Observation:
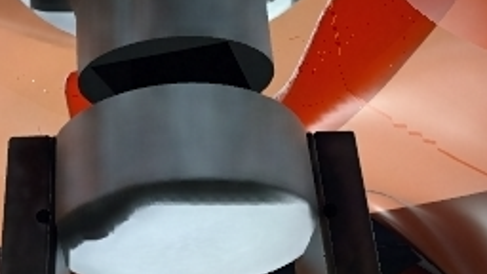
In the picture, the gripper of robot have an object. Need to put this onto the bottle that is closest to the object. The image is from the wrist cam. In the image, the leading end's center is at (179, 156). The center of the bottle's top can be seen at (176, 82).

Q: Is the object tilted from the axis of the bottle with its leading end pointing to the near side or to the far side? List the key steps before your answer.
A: If it were straight, the object would be seen about 71° from end-on
It's seen about 60° from end-on
Its rear end leans 71 - 60 = 11° to the near side, so its leading end points to the far side
So: far side
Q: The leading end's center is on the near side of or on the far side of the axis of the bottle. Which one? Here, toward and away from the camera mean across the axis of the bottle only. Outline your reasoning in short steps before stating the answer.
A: Leading end at (179, 156), bottle at (176, 82)
Gap along the axis ≈ 11.7 mm
Pushed straight on, it lands at (174, 86)
Its miss has a component of 4.0 px to the far side
Scale that way ≈ 2.6 px/mm
Offset = 4.0 / 2.6 = 1.5 mm
So: far side
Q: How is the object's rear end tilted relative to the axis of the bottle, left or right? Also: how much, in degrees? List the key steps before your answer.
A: Leading end at (179, 156)
10 mm back along its center line: (183, 215)
If it were straight, that would be at (184, 219)
The difference has a component of 0.0 px right
At about 6.74 px/mm, that's 0.0 / 6.74 = 0.0 mm
Its rear end leans asin(0.0 / 10) = 0° that way
So: 0°
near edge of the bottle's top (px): (173, 36)
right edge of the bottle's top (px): (275, 74)
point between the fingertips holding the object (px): (179, 160)
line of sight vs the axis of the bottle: 66°
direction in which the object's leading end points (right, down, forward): [-0.06, -0.85, 0.52]
